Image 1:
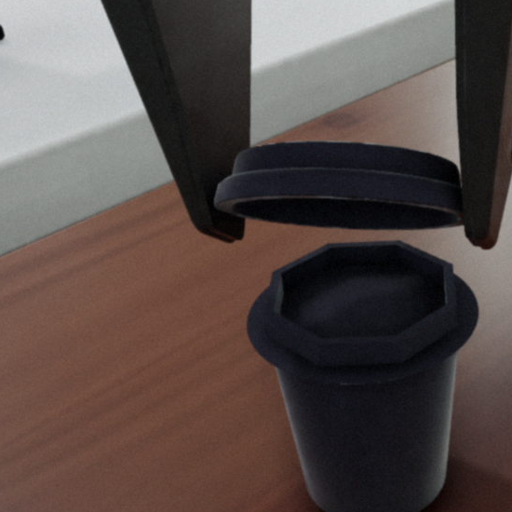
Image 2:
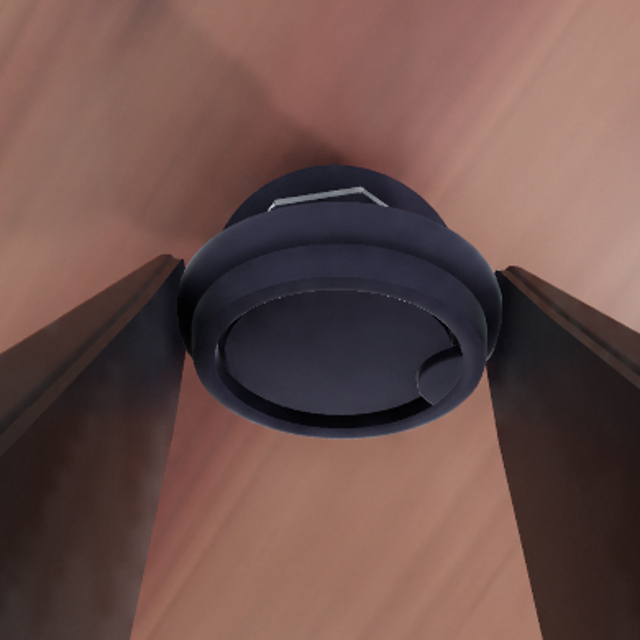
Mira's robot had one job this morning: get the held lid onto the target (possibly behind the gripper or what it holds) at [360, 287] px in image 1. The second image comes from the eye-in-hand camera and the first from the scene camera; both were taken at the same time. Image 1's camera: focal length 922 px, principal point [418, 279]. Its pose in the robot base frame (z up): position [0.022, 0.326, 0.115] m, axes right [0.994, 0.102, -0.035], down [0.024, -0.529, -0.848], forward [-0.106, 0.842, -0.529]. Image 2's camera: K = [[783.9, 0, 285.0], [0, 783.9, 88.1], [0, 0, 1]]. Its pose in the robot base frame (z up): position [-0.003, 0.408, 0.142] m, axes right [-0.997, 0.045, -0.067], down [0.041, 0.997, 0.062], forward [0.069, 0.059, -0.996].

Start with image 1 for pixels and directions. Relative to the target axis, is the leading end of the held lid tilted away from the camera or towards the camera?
Towards
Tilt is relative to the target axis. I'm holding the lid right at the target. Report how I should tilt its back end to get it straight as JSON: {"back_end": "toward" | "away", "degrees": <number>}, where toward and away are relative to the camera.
{"back_end": "toward", "degrees": 35}
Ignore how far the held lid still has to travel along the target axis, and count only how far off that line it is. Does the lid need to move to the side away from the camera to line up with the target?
Yes
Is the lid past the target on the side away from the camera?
No
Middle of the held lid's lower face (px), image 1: [346, 215]
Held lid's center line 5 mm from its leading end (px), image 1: [347, 179]
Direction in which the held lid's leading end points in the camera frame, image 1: [-0.04, 1.00, -0.06]
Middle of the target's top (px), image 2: [336, 304]
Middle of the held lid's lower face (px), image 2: [337, 310]
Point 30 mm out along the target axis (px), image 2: [336, 411]
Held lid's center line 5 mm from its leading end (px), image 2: [337, 349]
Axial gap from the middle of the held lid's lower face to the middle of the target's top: 15 mm
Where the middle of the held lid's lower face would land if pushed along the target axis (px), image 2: [337, 271]
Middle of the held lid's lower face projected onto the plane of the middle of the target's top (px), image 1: [353, 303]
